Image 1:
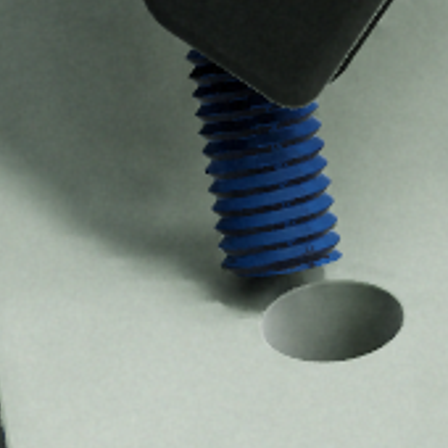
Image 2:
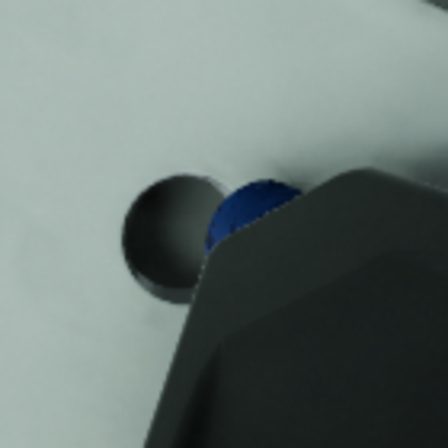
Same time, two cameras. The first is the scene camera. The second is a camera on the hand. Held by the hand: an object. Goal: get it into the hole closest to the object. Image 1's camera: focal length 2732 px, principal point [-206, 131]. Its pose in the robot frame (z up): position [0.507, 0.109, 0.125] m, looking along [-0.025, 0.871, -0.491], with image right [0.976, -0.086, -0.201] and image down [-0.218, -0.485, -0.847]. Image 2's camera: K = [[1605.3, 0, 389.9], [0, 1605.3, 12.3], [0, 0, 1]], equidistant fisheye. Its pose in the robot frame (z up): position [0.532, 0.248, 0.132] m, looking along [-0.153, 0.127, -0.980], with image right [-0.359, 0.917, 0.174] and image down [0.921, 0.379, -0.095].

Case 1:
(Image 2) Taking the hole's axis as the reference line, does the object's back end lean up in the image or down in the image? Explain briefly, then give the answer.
Leading end at [256, 235]
10 mm back along its center line: [327, 271]
If it were straight, that would be at [270, 242]
The difference has a component of 29.9 px down in the image
At about 15.92 px/mm, that's 29.9 / 15.92 = 1.9 mm
Its back end leans asin(1.9 / 10) = 11° that way, so its leading end points up in the image
=> down
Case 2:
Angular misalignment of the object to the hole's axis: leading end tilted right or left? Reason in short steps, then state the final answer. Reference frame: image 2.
Leading end at [256, 235]
10 mm back along its center line: [327, 271]
If it were straight, that would be at [270, 242]
The difference has a component of 58.6 px right
At about 15.88 px/mm, that's 58.6 / 15.88 = 3.7 mm
Its back end leans asin(3.7 / 10) = 22° that way, so its leading end points left
=> left
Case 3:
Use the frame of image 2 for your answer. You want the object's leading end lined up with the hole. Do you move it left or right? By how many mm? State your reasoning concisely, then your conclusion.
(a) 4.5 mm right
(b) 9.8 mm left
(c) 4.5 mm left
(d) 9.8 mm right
Leading end at [256, 235], hole at [188, 239]
Gap along the axis ≈ 2.3 mm
Pushed straight in, it lands at [253, 234]
Its miss has a component of 65.1 px right
Scale that way ≈ 14.34 px/mm
Offset = 65.1 / 14.34 = 4.5 mm
=> c
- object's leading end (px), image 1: [282, 264]
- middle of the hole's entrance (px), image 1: [331, 319]
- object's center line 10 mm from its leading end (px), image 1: [257, 116]
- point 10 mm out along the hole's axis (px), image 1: [315, 190]
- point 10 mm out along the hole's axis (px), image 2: [195, 246]
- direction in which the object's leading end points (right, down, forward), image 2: [-0.52, -0.11, 0.85]
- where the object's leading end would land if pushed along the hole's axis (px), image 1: [286, 292]
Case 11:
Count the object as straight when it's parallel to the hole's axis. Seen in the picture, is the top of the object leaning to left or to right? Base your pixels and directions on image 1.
left
